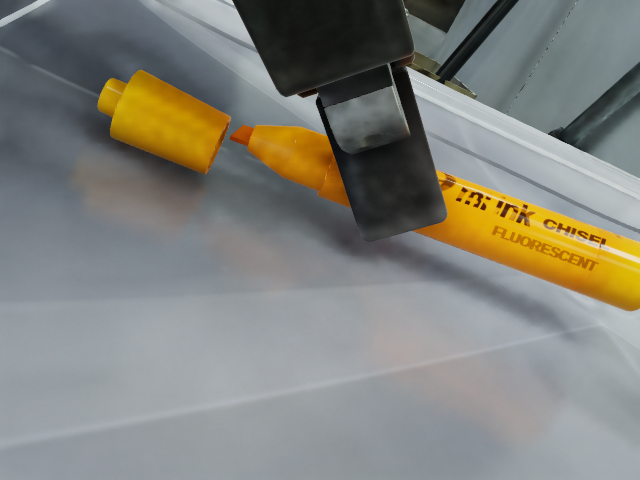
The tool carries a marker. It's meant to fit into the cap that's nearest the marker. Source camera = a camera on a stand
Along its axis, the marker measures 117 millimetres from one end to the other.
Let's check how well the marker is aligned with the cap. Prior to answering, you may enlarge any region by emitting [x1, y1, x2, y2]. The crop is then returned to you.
[190, 60, 350, 220]
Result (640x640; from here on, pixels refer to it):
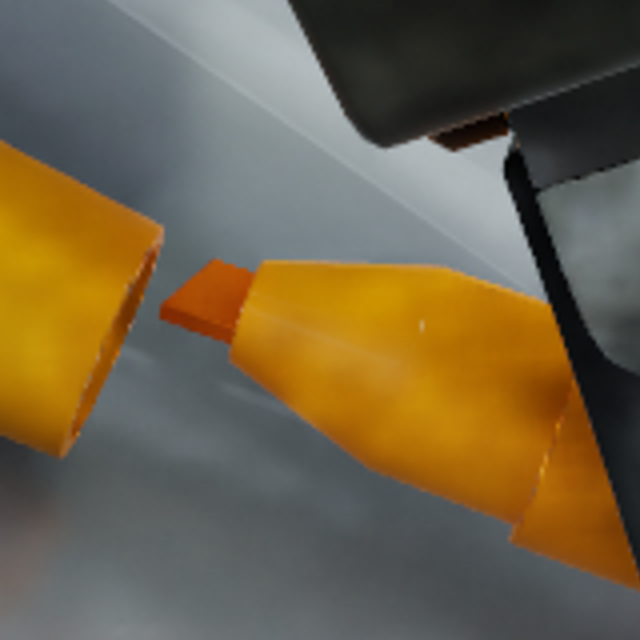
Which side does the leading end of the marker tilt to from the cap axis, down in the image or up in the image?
Down
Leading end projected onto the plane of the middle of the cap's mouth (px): [145, 279]
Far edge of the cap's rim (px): [120, 346]
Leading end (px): [168, 289]
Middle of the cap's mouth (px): [113, 344]
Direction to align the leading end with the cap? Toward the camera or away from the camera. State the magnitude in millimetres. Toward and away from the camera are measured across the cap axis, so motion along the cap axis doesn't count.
Unclear from this view: somewhere between 10.0 mm toward and 5.0 mm away. A closer look or another angle would help.
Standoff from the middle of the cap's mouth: 1.6 mm
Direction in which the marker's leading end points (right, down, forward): [-0.94, -0.33, -0.08]
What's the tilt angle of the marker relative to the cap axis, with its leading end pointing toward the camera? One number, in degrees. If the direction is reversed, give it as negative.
-2
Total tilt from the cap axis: 5 degrees
